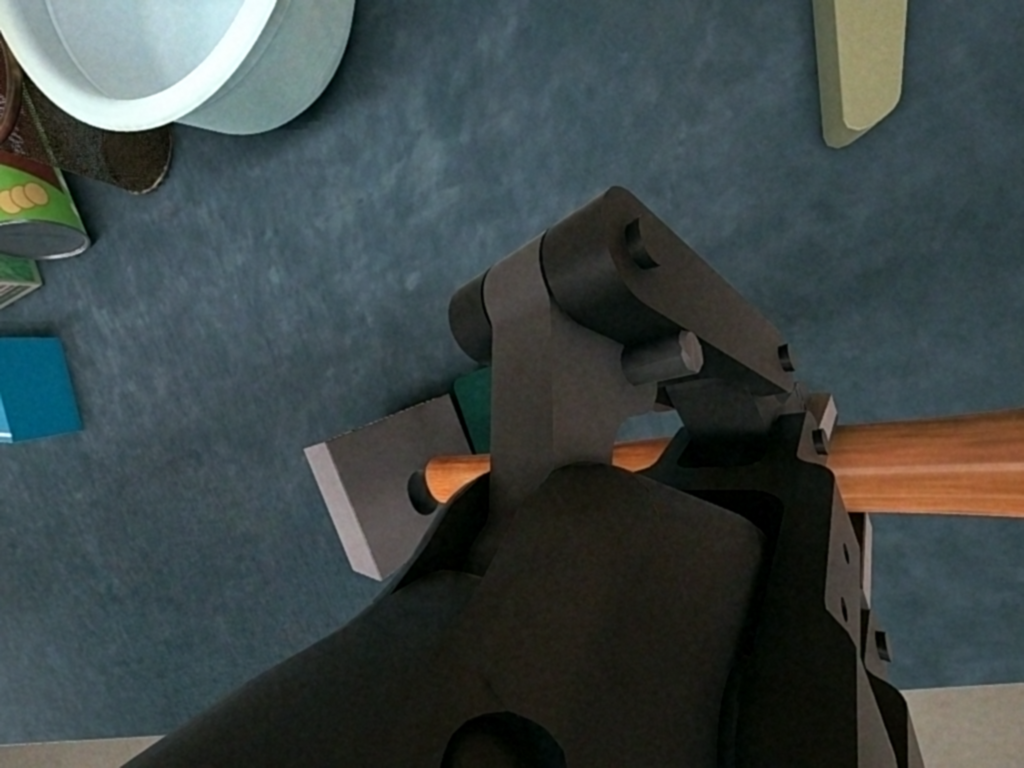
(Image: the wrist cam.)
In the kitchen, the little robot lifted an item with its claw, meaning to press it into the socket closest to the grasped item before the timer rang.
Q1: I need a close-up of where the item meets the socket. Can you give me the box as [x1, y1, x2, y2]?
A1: [380, 430, 490, 540]
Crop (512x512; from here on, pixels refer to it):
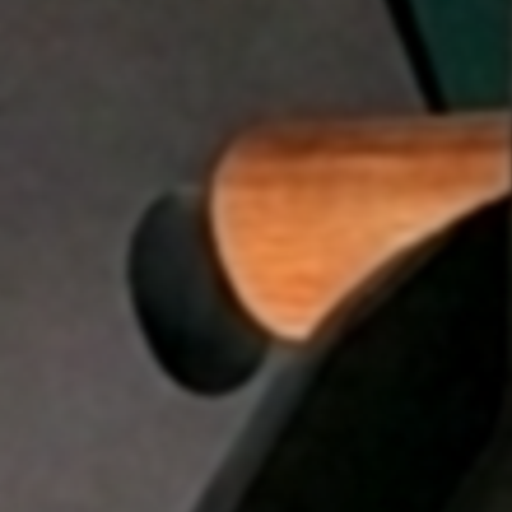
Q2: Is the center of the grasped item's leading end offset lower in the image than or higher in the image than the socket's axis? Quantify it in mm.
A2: Higher, 8 mm
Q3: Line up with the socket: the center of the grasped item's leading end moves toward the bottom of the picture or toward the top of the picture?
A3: Down
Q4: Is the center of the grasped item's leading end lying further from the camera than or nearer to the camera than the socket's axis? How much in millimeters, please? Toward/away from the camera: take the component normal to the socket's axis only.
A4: Further, 1 mm
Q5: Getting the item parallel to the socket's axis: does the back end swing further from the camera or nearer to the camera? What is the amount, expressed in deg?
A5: Nearer, 1°
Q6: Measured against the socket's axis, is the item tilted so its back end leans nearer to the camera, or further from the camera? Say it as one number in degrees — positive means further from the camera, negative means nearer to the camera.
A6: +1
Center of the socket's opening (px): (203, 291)
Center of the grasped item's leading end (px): (279, 230)
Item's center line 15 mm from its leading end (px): (342, 227)
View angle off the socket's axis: 29°
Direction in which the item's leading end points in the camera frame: [-0.67, 0.20, 0.71]
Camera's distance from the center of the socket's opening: 26.5 cm
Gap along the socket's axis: 19 mm
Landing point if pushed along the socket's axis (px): (208, 234)
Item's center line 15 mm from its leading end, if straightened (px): (340, 226)
